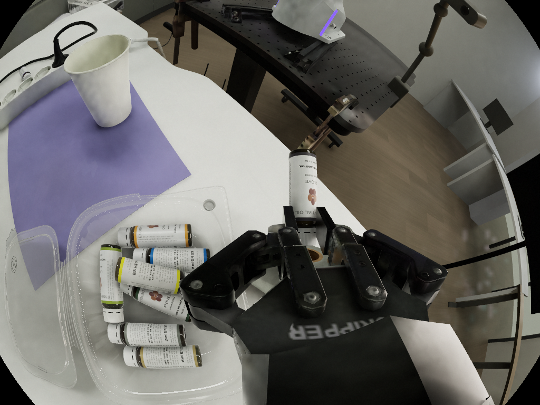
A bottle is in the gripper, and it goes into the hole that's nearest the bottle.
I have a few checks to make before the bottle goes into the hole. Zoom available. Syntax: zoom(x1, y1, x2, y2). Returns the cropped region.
zoom(260, 150, 400, 290)
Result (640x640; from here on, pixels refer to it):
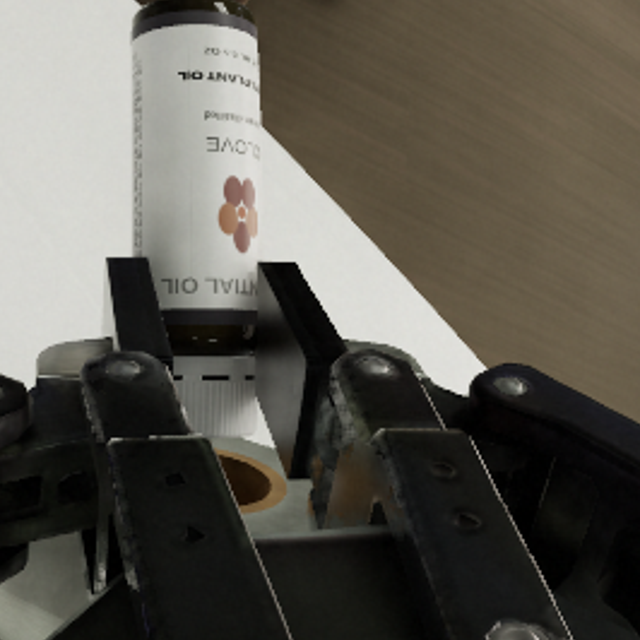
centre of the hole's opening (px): (206, 477)
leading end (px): (196, 435)
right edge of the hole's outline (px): (271, 486)
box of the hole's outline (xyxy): [141, 451, 271, 507]
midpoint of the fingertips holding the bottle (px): (197, 310)
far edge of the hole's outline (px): (209, 453)
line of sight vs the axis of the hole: 66 degrees
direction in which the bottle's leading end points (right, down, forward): [-0.01, 0.99, -0.14]
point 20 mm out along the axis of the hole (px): (222, 376)
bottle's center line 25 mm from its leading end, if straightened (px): (215, 299)
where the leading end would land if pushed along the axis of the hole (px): (188, 486)
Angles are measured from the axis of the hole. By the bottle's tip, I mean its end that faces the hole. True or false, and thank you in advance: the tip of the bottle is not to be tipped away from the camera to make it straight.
False
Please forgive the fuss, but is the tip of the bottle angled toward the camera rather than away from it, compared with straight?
Yes
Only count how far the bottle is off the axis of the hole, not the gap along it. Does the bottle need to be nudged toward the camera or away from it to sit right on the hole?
Away from it
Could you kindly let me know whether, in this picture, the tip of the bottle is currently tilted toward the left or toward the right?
The tip is tilted toward the right.
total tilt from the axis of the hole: 19 degrees
